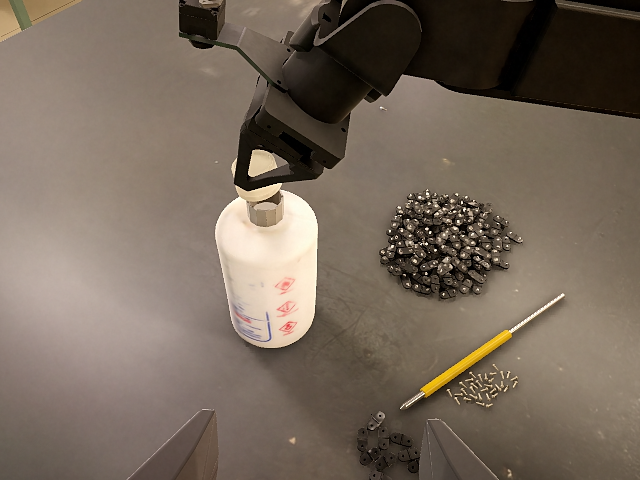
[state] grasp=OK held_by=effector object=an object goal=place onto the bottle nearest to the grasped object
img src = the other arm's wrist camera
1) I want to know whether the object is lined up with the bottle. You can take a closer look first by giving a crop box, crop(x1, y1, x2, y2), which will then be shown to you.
crop(220, 140, 320, 240)
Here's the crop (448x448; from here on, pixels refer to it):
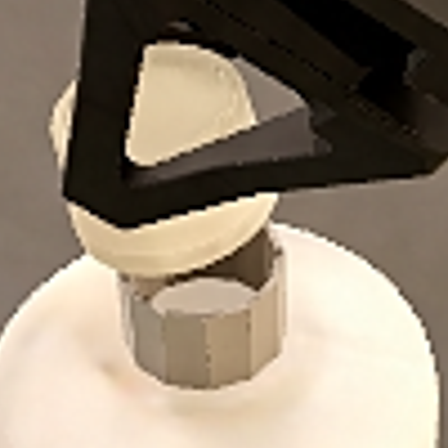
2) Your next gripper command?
Swing the object's tail end 9 degrees right and 3 degrees toward the camera, pivoting on its leading end. Shift the object 3.6 mm right and 8.5 mm toward the camera. Then guide it straight on.
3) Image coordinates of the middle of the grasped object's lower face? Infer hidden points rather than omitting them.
(177, 204)
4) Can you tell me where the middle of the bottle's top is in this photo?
(200, 257)
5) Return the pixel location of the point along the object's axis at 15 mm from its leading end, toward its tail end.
(160, 146)
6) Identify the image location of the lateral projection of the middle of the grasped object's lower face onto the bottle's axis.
(199, 234)
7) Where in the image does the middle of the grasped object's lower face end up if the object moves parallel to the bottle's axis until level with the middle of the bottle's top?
(179, 227)
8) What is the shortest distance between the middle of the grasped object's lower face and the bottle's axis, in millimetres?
9.2
